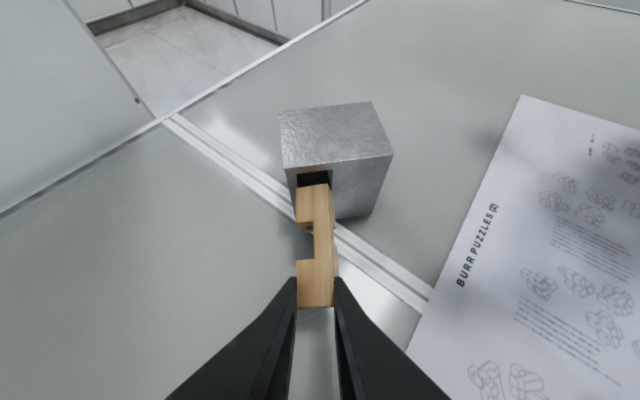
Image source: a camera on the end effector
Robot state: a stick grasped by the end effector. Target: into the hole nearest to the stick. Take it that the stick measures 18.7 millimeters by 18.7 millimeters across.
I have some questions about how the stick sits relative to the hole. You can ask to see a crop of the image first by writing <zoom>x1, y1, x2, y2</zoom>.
<zoom>220, 110, 420, 310</zoom>
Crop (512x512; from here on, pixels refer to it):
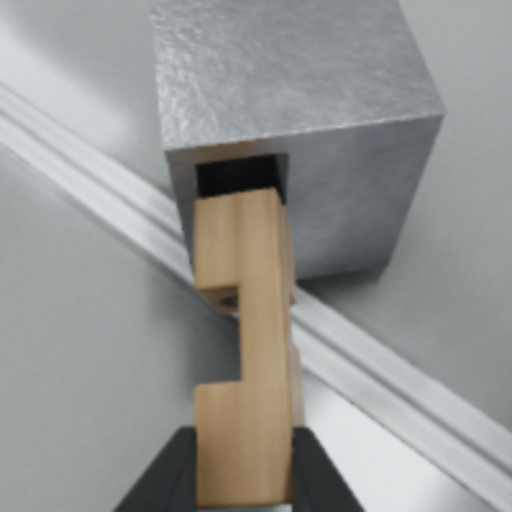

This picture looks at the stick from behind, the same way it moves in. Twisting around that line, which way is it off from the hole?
Counterclockwise.

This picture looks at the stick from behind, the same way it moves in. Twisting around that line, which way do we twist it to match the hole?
Clockwise.

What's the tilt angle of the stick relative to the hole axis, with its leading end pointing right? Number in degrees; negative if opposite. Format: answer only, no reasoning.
+7

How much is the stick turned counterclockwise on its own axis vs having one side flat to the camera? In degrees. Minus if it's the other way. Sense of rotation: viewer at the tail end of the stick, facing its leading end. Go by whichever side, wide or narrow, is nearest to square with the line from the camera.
+13

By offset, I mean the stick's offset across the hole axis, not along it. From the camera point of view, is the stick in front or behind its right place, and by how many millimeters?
Behind, 5.2 mm

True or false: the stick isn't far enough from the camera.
False

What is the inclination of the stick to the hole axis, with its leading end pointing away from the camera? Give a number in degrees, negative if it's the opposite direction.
-6

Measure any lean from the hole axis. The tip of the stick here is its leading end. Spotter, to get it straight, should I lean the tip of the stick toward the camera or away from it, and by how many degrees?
Away from the camera, 6°

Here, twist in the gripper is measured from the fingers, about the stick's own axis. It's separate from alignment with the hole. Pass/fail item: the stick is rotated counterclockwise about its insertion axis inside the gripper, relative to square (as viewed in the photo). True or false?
True

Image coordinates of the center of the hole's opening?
(242,187)

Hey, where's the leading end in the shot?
(244,210)

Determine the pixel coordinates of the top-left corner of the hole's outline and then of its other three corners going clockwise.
(191,164), (289,151), (286,206), (201,218)

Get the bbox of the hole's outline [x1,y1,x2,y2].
[191, 151, 289, 218]

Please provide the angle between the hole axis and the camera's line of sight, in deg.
54°

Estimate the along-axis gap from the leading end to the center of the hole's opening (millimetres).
2.9 mm

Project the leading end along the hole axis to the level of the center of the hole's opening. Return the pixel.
(242,200)

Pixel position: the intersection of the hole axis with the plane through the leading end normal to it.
(244,197)
